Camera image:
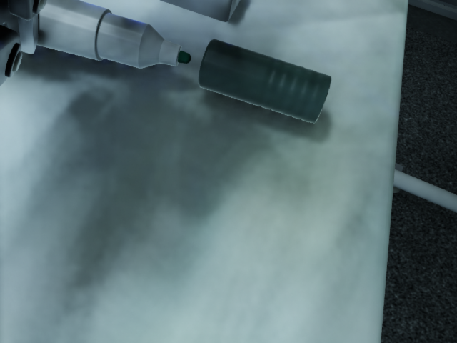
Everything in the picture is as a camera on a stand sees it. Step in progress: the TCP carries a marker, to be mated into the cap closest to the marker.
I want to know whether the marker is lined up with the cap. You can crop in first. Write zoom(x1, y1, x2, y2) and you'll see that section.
zoom(100, 10, 240, 150)
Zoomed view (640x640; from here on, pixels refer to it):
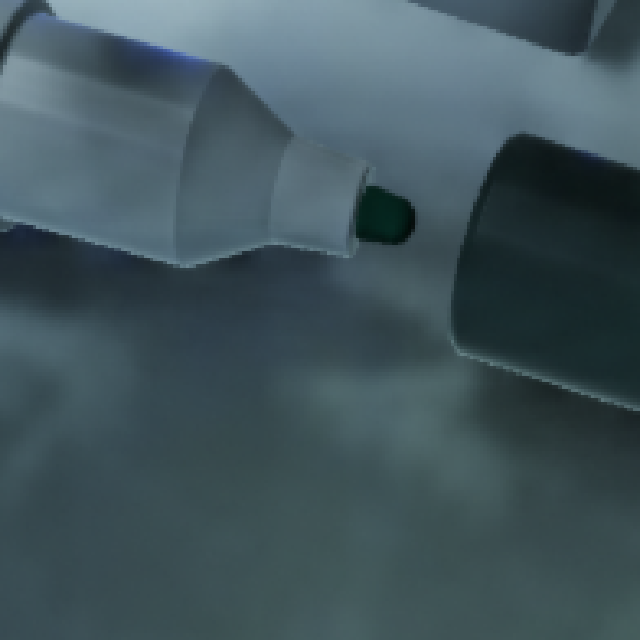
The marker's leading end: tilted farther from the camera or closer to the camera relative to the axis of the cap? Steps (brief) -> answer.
Leading end at x=414, y=225
30 mm back along its center line: x=24, y=117
If it were straight, that would be at x=45, y=106
The difference has a component of 20.9 px closer to the camera
At about 5.99 px/mm, that's 20.9 / 5.99 = 3.5 mm
Its tail end leans asin(3.5 / 30) = 7° that way, so its leading end points farther from the camera
=> Farther
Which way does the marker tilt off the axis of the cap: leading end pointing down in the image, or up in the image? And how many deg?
2° up
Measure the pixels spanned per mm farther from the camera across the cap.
2.6
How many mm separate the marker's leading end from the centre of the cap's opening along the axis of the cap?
5.2 mm
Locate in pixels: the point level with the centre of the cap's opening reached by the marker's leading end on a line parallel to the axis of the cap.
x=479, y=246
